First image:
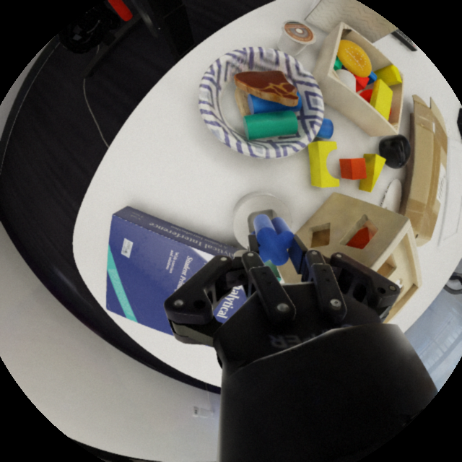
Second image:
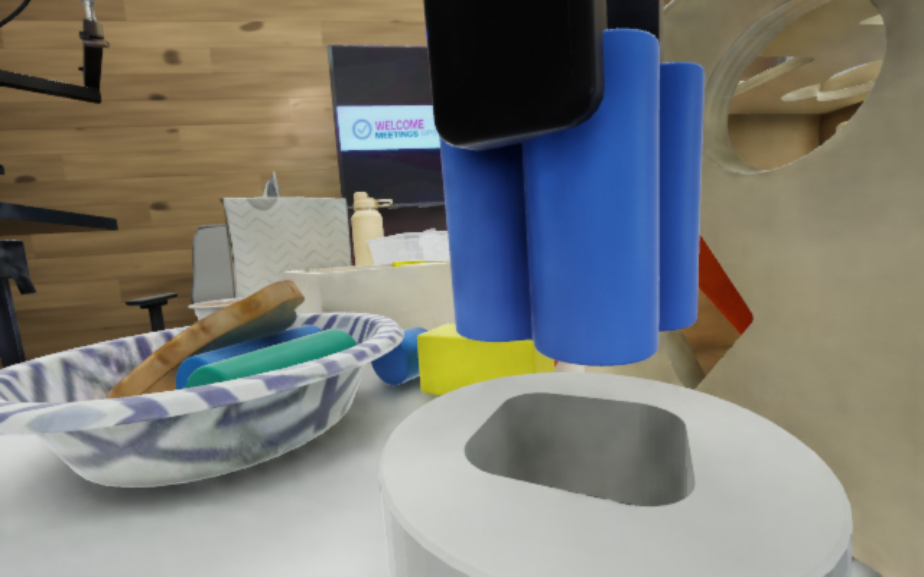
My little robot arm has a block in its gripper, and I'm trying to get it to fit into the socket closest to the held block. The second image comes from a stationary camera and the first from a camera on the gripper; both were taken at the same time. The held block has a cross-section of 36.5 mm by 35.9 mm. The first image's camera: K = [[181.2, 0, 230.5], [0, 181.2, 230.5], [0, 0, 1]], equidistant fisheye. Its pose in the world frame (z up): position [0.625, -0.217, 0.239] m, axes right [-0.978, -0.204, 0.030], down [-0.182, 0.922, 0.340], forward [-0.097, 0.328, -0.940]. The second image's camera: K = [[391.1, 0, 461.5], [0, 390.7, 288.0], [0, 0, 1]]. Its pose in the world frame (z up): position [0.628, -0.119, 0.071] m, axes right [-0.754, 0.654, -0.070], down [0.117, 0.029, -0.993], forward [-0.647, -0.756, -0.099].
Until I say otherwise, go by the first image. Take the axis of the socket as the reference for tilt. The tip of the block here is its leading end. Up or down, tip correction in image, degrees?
Down 2°
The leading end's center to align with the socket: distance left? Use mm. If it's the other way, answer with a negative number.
0
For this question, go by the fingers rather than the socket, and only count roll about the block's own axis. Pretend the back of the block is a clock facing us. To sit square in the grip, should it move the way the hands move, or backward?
It should move backward, 11°.
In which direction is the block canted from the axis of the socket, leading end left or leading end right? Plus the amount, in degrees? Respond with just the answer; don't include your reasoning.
right, 4 deg
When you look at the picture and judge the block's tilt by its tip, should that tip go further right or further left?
The tip should go further left.
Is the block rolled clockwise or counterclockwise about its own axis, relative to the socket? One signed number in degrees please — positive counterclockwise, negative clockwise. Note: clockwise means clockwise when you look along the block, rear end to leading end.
-20
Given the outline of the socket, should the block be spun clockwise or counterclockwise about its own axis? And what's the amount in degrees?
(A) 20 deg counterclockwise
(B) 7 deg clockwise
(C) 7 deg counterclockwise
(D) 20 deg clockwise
A
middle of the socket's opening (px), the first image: (263, 225)
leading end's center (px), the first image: (267, 231)
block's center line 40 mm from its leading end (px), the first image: (273, 247)
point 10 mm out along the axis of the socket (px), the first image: (265, 228)
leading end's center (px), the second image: (571, 323)
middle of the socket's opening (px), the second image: (577, 433)
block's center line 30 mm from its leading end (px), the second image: (566, 155)
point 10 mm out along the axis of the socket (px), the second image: (574, 382)
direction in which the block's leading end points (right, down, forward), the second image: [0.08, 0.98, 0.18]
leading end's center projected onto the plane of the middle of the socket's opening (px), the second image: (576, 431)
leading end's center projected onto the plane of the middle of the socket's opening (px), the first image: (263, 225)
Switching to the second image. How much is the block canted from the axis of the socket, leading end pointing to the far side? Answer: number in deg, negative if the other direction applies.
5
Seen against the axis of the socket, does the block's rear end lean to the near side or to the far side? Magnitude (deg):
near side, 5 deg
